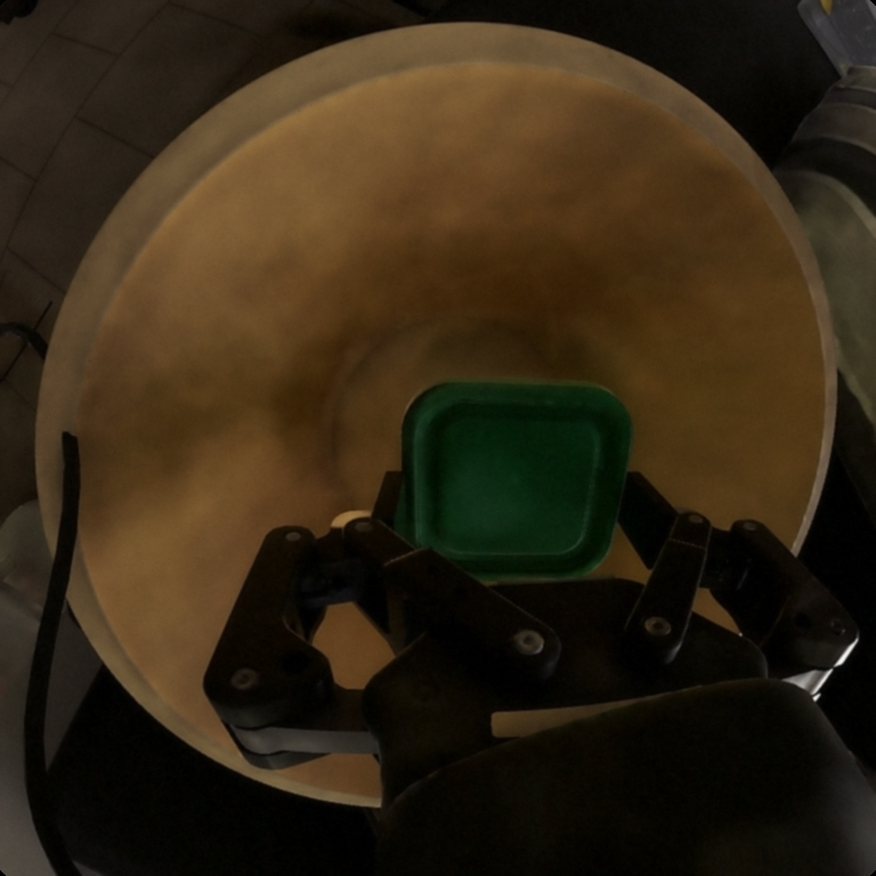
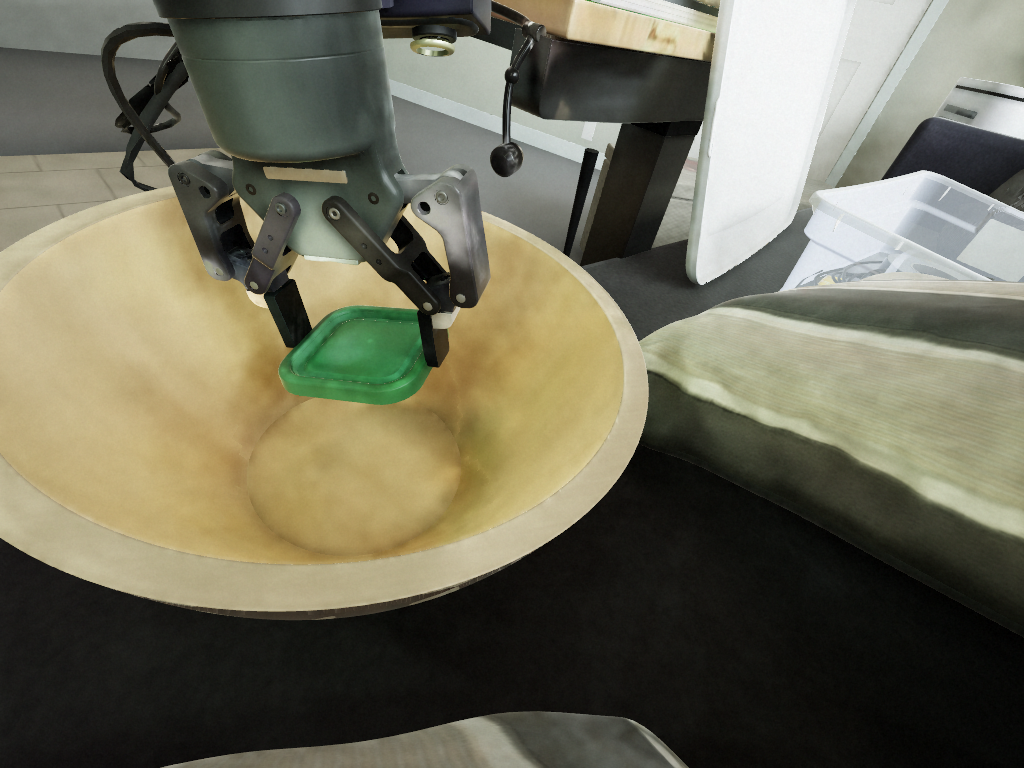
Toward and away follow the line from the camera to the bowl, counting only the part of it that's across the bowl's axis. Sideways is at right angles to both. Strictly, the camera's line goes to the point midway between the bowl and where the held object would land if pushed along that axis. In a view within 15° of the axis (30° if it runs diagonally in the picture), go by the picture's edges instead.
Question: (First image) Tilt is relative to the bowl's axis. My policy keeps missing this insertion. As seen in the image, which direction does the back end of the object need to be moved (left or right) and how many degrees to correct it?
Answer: Right, 12 degrees
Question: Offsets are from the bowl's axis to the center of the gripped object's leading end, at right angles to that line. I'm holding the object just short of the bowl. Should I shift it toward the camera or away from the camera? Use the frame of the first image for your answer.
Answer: I should shift it away from the camera.
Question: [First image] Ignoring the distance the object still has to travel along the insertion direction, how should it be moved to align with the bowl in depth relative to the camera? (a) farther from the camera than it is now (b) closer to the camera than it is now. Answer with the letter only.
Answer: a
